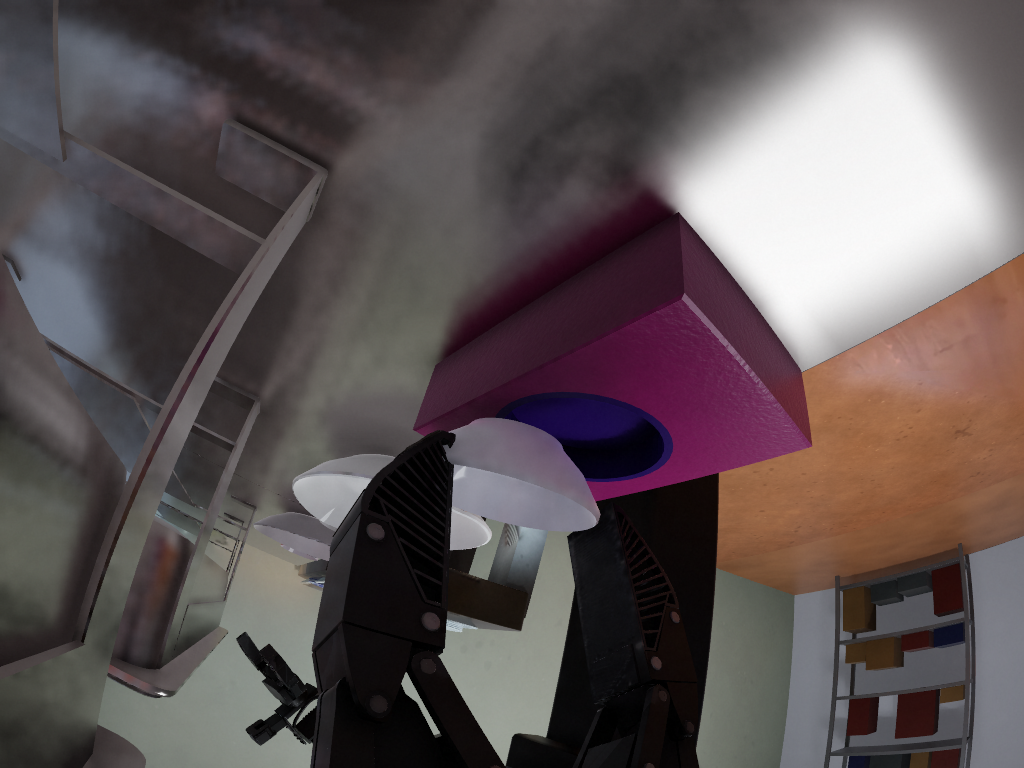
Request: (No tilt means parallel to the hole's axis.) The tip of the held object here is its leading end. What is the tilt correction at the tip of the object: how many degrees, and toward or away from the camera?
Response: 6° away from the camera

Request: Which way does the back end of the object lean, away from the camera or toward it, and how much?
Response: Away from the camera, 6 degrees.

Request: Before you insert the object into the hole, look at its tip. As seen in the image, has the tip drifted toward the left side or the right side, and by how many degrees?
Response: The right side, 3 degrees

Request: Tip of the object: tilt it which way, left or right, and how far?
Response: 3° to the left

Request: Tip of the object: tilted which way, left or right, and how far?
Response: 3° to the right

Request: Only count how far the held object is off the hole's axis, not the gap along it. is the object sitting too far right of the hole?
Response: no

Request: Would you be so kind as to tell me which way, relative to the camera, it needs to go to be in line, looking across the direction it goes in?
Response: Away from the camera

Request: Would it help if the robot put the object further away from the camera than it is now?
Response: Yes
